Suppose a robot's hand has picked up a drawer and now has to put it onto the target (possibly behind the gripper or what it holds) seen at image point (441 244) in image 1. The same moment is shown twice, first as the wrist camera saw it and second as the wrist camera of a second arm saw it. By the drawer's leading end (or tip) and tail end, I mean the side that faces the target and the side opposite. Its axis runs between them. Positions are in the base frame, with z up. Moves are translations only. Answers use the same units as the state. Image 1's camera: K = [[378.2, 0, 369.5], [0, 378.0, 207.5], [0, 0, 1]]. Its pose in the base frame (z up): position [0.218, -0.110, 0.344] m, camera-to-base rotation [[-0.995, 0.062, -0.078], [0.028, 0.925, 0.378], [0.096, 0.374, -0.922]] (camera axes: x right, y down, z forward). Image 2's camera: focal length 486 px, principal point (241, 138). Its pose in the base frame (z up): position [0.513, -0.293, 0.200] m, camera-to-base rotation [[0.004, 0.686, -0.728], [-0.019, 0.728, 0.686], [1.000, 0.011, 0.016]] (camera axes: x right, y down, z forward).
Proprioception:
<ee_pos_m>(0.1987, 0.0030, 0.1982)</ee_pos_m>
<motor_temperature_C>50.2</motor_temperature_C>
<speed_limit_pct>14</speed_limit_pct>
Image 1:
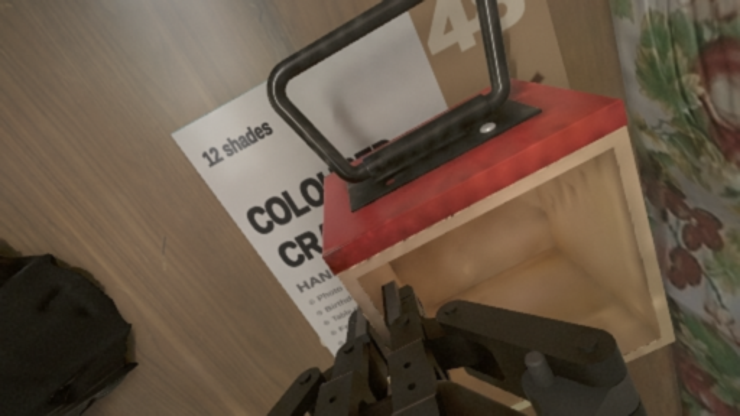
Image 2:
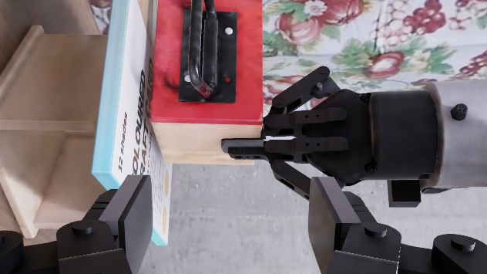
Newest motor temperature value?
50.2 C
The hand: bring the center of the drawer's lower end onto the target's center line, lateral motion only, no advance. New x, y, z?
(0.2032, 0.0282, 0.1982)
